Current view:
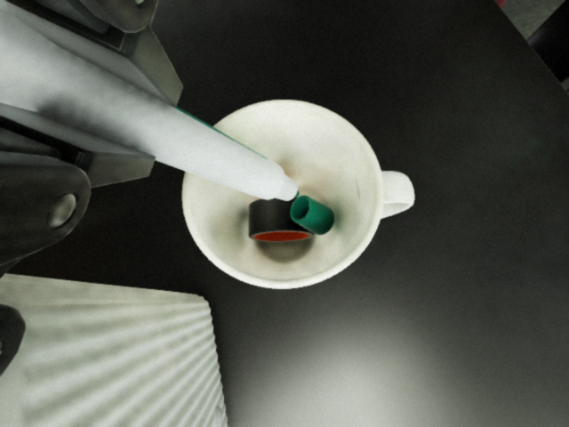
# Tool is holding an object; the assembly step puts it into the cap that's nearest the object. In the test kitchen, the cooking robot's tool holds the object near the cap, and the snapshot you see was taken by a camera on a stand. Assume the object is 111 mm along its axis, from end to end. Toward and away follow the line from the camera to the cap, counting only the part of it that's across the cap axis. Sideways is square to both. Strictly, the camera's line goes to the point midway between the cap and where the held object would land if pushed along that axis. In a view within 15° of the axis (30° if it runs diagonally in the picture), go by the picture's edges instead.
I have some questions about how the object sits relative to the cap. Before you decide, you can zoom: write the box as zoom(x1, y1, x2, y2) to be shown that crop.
zoom(230, 110, 360, 240)
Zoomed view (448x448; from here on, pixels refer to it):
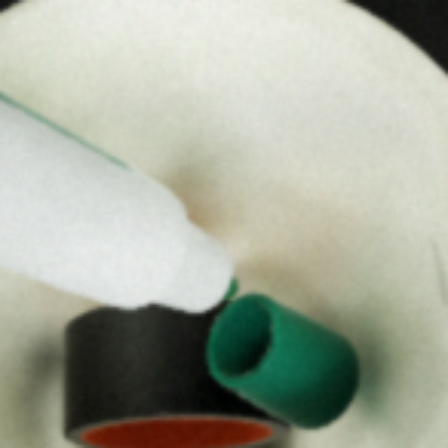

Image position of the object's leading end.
[231, 289]

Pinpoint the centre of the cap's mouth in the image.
[240, 338]

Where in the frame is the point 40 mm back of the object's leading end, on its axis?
[34, 198]

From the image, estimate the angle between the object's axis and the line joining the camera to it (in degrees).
39.8 degrees

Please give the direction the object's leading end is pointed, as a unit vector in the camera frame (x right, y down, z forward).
[0.62, 0.21, 0.76]

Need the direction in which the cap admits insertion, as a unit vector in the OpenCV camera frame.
[0.67, 0.35, 0.65]

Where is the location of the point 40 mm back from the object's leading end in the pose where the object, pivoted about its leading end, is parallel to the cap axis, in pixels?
[25, 157]

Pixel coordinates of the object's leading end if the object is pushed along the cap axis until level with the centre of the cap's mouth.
[269, 314]

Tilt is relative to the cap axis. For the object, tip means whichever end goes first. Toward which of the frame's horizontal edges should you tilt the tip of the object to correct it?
Toward the bottom edge

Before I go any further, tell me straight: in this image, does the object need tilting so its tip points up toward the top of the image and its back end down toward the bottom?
No

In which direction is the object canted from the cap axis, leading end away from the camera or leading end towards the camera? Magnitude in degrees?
away, 9.2 degrees

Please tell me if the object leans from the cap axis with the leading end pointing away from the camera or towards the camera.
away

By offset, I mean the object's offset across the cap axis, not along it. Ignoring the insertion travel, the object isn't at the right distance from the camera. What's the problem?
It's too close to the camera.

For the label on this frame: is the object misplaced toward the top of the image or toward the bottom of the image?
Top

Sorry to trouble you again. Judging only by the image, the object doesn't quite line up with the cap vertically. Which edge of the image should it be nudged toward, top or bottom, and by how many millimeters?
Bottom, 5.8 mm
